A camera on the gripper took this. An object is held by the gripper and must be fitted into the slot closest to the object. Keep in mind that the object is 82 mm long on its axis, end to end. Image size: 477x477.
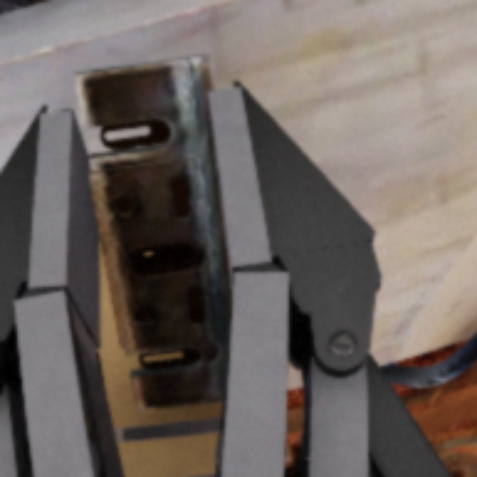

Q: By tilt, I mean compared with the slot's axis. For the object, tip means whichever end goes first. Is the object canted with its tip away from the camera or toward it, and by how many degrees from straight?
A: Tip toward the camera, 10°
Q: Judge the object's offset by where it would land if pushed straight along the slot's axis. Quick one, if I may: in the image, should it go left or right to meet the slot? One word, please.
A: left
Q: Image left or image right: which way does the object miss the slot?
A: Image right
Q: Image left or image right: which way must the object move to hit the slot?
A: Image left
